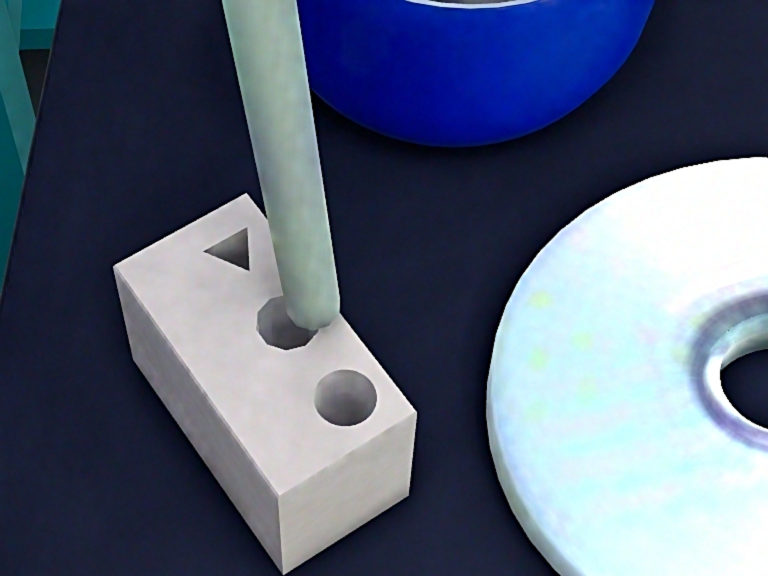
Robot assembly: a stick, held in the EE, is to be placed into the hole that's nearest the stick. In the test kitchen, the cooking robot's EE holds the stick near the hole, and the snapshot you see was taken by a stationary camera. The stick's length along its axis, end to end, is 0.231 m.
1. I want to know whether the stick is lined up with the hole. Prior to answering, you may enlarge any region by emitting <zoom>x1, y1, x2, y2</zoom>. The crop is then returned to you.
<zoom>190, 170, 410, 390</zoom>
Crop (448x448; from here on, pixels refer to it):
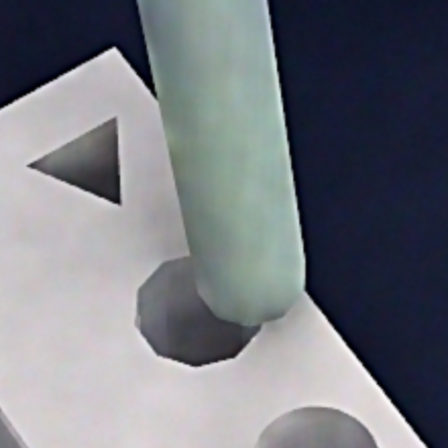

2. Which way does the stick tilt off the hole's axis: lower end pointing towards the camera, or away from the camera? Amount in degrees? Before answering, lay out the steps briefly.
If it were straight, the stick would be seen about 30° from end-on
It's seen about 29° from end-on
Its upper end leans 30 - 29 = 1° towards the camera, so its lower end points away from the camera
=> Away, 1°

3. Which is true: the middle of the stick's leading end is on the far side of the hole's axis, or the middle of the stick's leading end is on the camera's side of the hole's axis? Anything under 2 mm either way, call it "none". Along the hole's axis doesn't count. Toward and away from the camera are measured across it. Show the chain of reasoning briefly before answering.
Lower end at [251, 277], hole at [199, 309]
Gap along the axis ≈ 1.6 mm
Pushed straight in, it lands at [251, 284]
Its miss has a component of 23.2 px away from the camera
Scale that way ≈ 7.47 px/mm
Offset = 23.2 / 7.47 = 3.1 mm
=> Far side

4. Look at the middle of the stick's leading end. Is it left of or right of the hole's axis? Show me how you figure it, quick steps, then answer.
Lower end at [251, 277], hole at [199, 309]
Gap along the axis ≈ 1.6 mm
Pushed straight in, it lands at [251, 284]
Its miss has a component of 53.2 px right
Scale that way ≈ 8.6 px/mm
Offset = 53.2 / 8.6 = 6.2 mm
=> Right

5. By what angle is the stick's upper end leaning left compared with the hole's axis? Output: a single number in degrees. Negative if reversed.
+4

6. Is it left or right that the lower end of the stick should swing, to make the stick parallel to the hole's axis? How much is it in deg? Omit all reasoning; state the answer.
Left, 4°
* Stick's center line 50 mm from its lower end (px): [211, 48]
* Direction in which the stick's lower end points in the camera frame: [0.05, 0.48, 0.87]
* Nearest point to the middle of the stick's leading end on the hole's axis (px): [199, 302]
